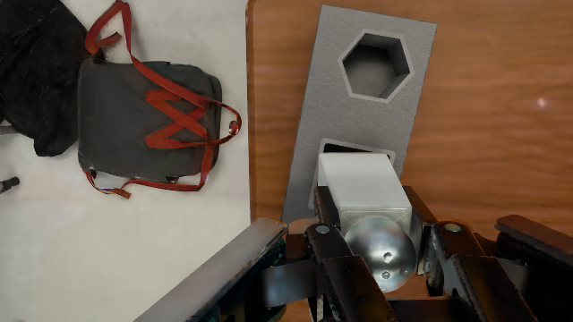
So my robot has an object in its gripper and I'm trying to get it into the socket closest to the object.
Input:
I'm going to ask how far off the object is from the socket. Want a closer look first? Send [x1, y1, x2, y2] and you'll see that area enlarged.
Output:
[260, 122, 460, 322]
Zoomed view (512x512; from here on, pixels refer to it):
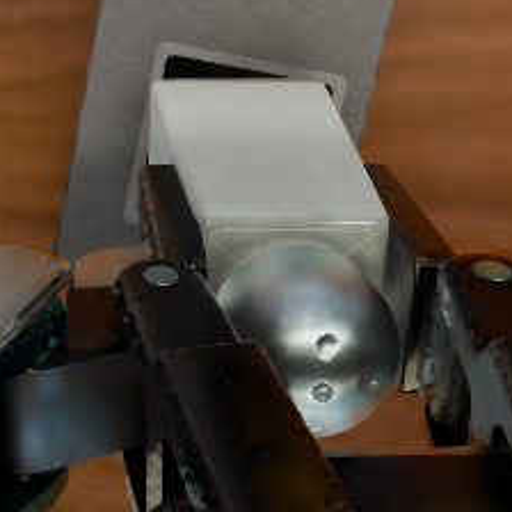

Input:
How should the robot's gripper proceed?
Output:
Swing the object's back end 5 degrees to the left and 10 degrees toward the top of the picture, pivoting on its leading end. Turn it 10 degrees clockwise, as seen from its back end. Then guide it straight in.

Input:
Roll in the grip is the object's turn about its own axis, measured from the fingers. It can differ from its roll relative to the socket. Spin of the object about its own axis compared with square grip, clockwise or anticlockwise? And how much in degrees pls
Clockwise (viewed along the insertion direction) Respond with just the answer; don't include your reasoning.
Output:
Clockwise, 1 degree
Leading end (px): (232, 156)
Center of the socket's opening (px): (233, 150)
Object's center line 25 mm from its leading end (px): (252, 209)

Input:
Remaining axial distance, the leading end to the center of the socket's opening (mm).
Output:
Hard to tell when looking along the axis: probably 0 to 22 mm. A look from the side would settle it.
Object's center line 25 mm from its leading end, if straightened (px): (242, 187)
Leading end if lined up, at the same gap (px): (234, 155)
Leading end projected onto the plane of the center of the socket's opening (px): (230, 151)
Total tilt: 11 degrees
